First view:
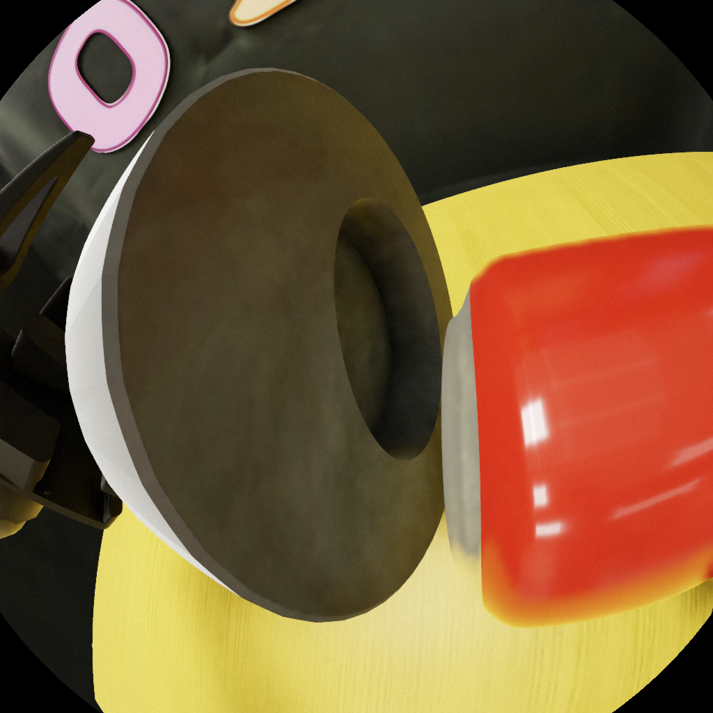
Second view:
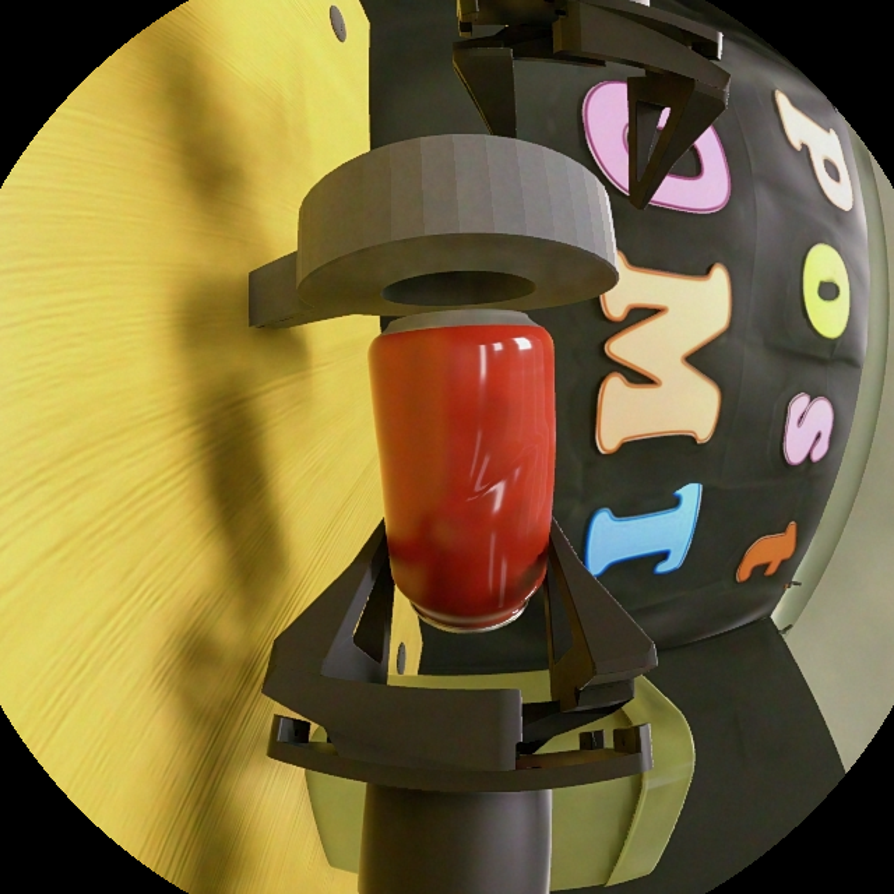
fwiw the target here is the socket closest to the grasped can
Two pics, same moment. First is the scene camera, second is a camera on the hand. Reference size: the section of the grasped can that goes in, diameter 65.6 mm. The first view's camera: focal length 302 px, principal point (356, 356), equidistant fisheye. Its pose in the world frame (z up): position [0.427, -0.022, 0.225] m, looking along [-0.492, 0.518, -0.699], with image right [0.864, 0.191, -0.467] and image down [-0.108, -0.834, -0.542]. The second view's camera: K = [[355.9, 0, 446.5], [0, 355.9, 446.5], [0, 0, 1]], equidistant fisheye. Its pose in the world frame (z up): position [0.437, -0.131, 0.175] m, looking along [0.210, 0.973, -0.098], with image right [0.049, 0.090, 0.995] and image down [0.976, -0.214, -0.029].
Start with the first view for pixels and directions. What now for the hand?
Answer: Tilt the grasped can's back end 2.3° toward the bottom of the picture, pivoting on its leading end. Move the grasped can 28 mm toward the top of the picture and 18 mm further from the camera. Then guide it straight in.
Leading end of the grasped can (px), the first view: (468, 445)
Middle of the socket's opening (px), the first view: (407, 325)
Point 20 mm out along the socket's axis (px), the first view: (483, 314)
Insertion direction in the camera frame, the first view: [-0.86, 0.11, 0.49]
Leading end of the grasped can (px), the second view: (458, 316)
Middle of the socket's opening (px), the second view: (458, 291)
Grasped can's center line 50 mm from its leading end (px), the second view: (464, 453)
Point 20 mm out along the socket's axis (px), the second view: (461, 335)
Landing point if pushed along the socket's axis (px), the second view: (456, 272)
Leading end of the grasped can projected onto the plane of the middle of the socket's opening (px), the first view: (389, 445)
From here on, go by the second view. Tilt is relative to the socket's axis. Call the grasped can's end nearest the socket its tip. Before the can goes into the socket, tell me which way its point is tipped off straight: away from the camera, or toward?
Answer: Toward
